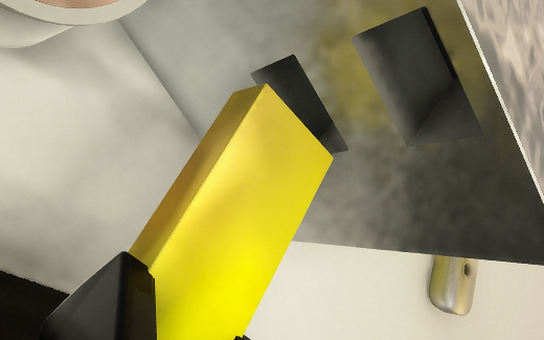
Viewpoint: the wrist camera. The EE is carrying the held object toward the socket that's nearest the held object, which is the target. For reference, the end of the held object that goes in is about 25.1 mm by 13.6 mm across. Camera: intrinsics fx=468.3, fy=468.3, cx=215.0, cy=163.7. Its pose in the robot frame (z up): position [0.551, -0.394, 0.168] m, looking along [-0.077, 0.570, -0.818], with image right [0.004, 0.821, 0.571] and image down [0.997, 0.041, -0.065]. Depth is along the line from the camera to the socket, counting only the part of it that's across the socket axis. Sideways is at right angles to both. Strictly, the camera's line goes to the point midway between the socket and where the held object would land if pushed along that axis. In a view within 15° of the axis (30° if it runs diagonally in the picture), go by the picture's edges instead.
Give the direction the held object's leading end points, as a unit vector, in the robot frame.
[-0.81, 0.58, 0.04]
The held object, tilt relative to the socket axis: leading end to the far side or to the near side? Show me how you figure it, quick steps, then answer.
If it were straight, the held object would be seen about 52° from end-on
It's seen about 60° from end-on
Its tail end leans 60 - 52 = 8° to the far side, so its leading end points to the near side
=> near side
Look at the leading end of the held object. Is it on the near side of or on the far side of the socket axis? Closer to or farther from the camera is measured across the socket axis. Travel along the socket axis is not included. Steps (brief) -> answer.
Leading end at (284, 122), socket at (298, 111)
Gap along the axis ≈ 8.6 mm
Pushed straight in, it lands at (304, 101)
Its miss has a component of 11.3 px to the near side
Scale that way ≈ 2.82 px/mm
Offset = 11.3 / 2.82 = 4.0 mm
=> near side
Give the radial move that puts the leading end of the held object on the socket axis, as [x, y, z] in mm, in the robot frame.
[1.6, 1.4, -3.4]
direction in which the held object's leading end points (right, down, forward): [0.50, -0.79, 0.36]
